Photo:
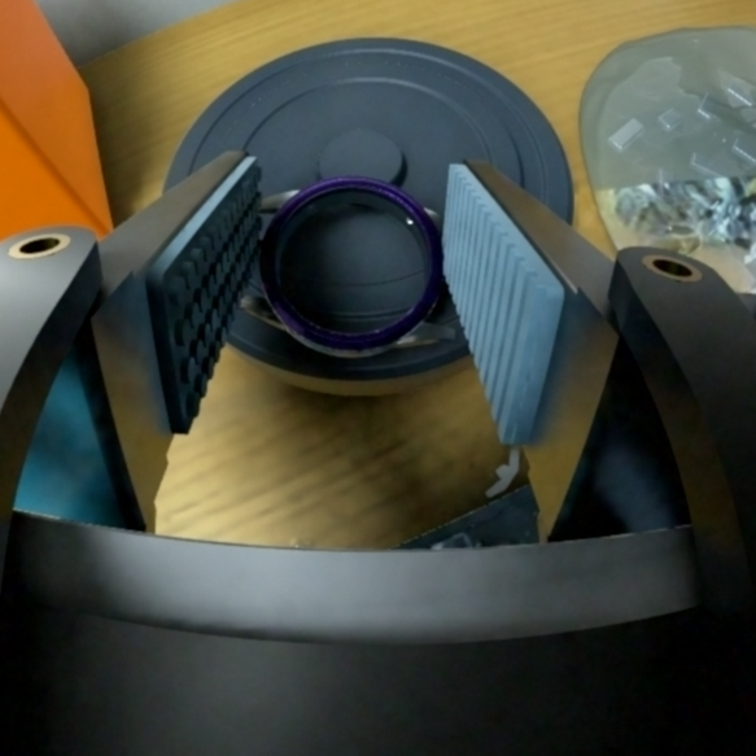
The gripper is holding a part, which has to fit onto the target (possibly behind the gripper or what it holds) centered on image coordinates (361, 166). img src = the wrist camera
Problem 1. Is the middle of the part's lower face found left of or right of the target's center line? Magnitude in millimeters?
left, 6.2 mm

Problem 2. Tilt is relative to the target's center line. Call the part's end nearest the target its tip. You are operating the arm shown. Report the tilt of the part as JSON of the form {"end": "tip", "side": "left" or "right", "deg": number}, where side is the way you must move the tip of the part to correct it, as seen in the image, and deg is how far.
{"end": "tip", "side": "right", "deg": 5}

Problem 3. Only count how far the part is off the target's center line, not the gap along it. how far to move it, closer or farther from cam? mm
farther, 33.7 mm

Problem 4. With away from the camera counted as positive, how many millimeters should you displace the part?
33.7 mm

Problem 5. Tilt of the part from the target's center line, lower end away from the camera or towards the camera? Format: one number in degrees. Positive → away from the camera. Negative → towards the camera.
10
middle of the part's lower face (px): (351, 271)
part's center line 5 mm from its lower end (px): (352, 263)
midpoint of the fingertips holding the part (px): (353, 211)
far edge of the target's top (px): (337, 37)
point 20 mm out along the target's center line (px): (354, 114)
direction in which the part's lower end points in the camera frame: [-0.03, 0.27, 0.96]
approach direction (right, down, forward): [0.08, 0.42, 0.90]
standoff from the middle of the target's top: 6.3 mm
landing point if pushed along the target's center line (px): (354, 283)
